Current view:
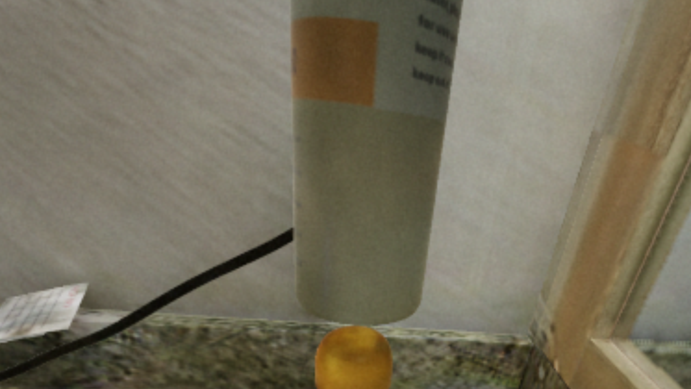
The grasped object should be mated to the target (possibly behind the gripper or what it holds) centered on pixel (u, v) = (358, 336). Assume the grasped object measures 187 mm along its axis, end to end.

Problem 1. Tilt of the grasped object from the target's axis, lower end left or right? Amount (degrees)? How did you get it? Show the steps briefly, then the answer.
Lower end at [359, 299]
50 mm back along its center line: [367, 177]
If it were straight, that would be at [367, 178]
The difference has a component of 0.8 px left
At about 2.76 px/mm, that's 0.8 / 2.76 = 0.3 mm
Its back end leans asin(0.3 / 50) = 0° that way
So: 0°
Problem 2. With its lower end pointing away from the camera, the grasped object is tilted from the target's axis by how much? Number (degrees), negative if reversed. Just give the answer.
-3
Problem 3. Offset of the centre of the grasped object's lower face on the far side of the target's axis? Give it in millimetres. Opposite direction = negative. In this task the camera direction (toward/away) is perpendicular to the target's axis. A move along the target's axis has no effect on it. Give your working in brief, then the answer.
Lower end at [359, 299], target at [358, 336]
Gap along the axis ≈ 18.7 mm
Pushed straight on, it lands at [357, 336]
Its miss has a component of 0.1 px toward the camera
Scale that way ≈ 1.21 px/mm
Offset = 0.1 / 1.21 = 0.1 mm
So: -0.1
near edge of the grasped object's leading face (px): [357, 328]
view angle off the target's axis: 57°
